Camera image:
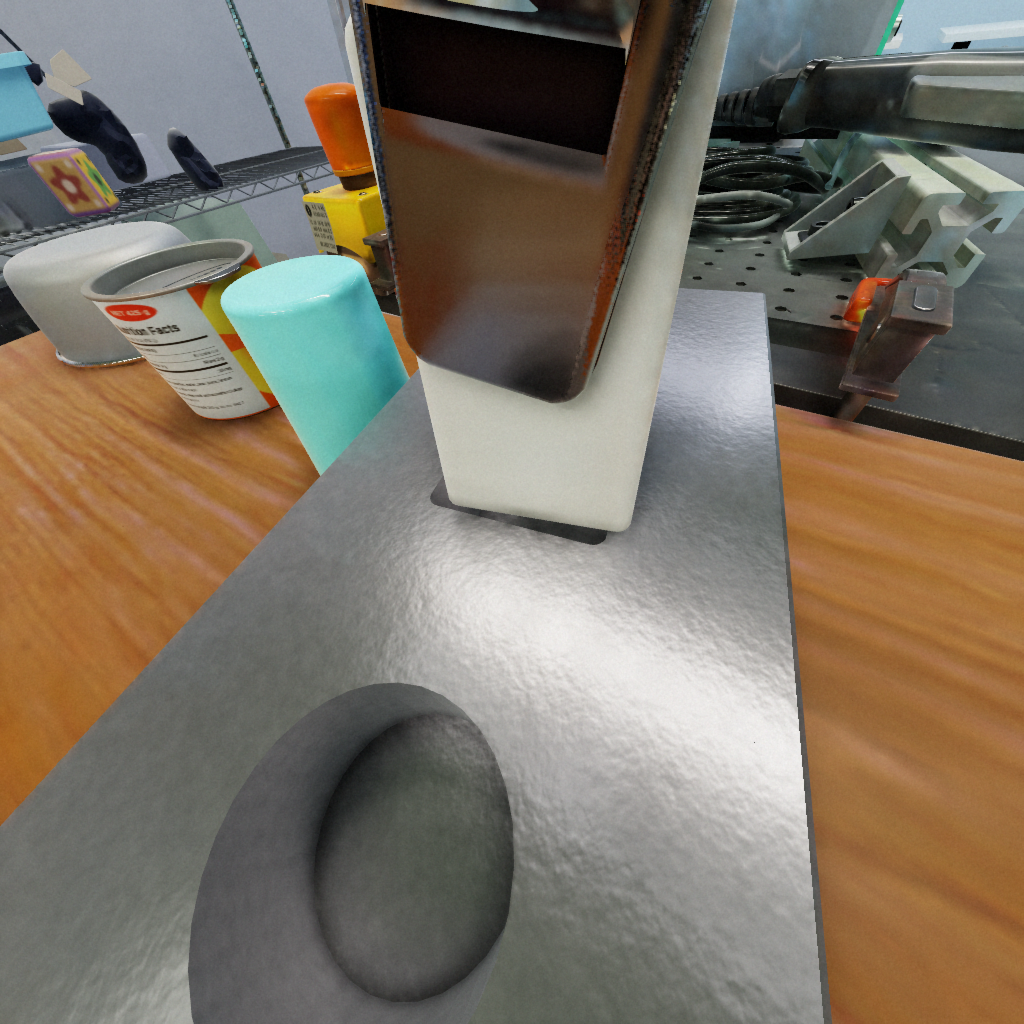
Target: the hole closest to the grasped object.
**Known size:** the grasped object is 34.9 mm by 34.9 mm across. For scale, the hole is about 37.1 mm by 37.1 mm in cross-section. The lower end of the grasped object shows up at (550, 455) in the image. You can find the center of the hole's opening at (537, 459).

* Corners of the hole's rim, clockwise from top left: (492, 399), (635, 421), (603, 548), (425, 502)
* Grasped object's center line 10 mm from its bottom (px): (550, 418)
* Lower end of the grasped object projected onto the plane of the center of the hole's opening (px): (550, 464)
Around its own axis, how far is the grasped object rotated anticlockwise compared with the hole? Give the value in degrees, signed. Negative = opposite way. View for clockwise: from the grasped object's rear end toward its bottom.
+5
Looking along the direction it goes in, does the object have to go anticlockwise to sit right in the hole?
No
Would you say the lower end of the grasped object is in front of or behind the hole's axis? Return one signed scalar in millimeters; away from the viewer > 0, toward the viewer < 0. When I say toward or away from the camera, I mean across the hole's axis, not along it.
-2
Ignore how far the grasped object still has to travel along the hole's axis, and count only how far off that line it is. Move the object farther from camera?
Yes
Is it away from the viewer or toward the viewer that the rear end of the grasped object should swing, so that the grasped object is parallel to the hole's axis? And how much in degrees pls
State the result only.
1° away
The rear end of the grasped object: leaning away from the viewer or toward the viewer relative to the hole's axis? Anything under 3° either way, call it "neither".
neither
